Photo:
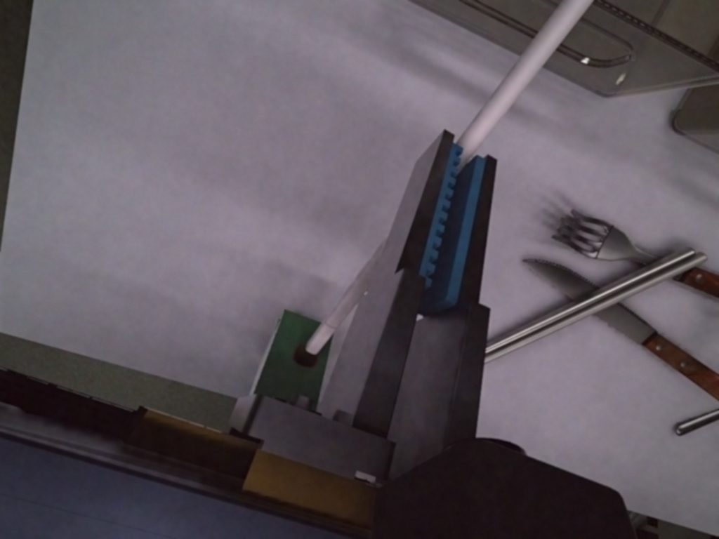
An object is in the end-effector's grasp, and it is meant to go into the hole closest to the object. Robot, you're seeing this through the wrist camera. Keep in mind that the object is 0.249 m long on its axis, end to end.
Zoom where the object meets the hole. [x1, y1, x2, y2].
[250, 300, 350, 400]
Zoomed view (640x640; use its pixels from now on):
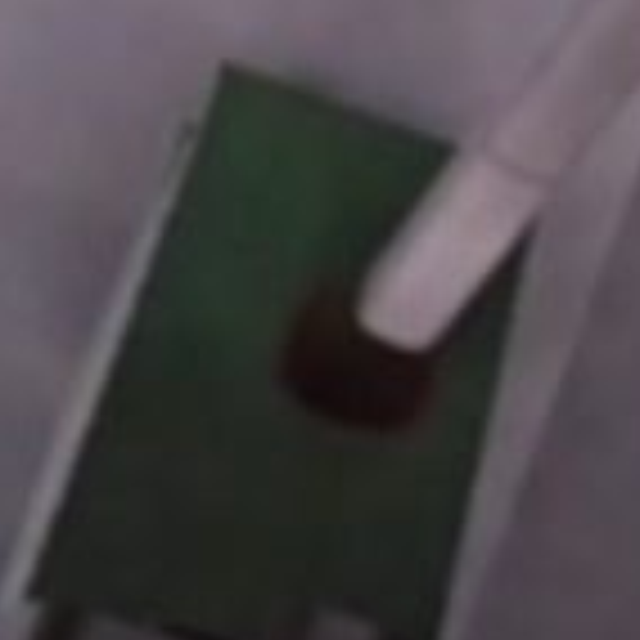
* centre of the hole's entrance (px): (359,360)
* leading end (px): (397,310)
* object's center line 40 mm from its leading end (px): (609,36)
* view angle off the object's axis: 36°
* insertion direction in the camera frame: [-0.38, 0.67, 0.63]
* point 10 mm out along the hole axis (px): (398,291)
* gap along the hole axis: 1.6 mm
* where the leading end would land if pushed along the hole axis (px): (391,321)
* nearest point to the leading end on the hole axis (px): (365,349)

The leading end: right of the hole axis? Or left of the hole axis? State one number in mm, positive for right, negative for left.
0.7

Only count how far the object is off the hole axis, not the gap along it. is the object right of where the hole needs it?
yes

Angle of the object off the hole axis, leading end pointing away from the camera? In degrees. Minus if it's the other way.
1

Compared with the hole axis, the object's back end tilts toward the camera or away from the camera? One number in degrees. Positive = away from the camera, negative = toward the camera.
-1

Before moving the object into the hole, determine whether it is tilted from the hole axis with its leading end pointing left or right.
left

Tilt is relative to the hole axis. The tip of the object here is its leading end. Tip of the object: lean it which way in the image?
Right

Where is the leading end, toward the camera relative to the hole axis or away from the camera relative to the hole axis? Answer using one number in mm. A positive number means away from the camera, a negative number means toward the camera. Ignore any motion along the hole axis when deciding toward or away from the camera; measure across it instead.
4.8
